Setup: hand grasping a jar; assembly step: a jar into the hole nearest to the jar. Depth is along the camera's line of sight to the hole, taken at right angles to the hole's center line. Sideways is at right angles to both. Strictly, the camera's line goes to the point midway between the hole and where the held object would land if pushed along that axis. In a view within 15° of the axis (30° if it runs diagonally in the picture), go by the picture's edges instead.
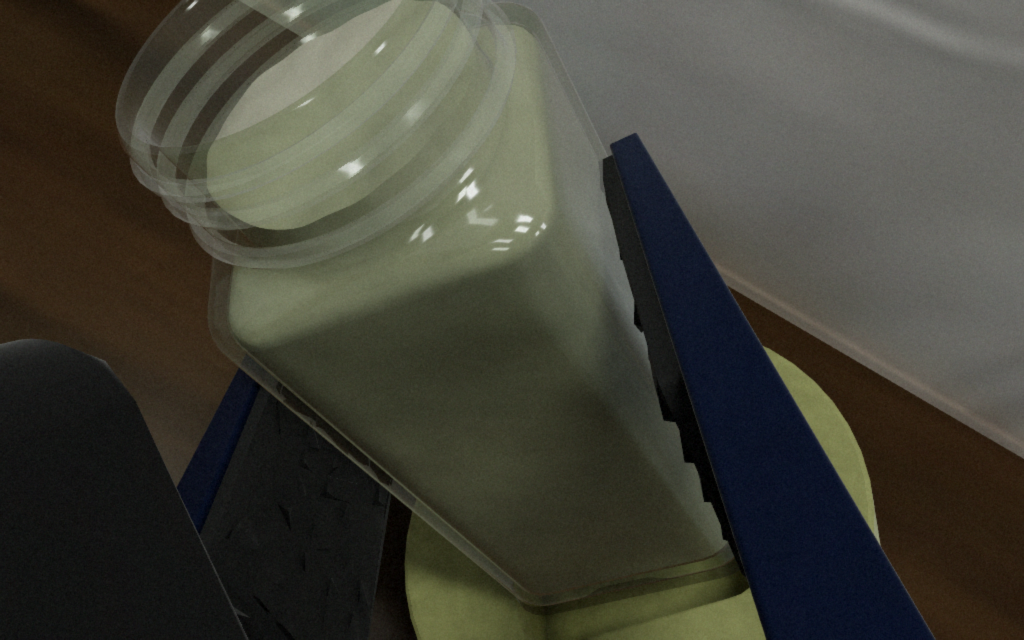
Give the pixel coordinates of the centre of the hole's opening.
x=618, y=509
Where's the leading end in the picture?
x=618, y=481
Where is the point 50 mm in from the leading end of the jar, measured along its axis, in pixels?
x=495, y=318
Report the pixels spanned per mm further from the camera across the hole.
4.9
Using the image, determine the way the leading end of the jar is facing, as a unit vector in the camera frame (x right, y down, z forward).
[0.41, 0.56, 0.72]
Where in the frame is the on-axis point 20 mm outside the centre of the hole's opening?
x=584, y=451
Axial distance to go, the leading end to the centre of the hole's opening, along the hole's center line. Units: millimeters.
7 mm
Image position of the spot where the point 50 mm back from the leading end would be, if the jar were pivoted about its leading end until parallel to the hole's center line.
x=514, y=297
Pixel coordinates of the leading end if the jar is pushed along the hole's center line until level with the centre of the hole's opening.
x=628, y=500
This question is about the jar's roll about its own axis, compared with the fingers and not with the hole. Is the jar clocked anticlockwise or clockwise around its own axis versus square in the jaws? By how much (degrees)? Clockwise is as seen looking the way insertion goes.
Clockwise, 7°
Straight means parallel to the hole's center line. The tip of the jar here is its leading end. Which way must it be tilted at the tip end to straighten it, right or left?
left
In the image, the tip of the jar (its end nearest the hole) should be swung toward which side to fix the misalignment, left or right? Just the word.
left
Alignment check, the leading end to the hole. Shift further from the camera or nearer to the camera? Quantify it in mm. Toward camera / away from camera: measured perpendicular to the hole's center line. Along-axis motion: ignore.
Nearer, 1 mm
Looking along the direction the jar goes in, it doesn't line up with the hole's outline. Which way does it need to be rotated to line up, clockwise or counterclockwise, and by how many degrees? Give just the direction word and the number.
counterclockwise 5
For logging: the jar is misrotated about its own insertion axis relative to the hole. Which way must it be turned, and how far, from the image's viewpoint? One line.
counterclockwise 5 degrees
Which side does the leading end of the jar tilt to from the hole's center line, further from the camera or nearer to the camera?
Further
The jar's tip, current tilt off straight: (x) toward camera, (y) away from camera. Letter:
y
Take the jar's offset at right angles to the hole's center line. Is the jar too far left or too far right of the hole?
right
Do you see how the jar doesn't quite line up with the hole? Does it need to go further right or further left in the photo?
It needs to go further left.
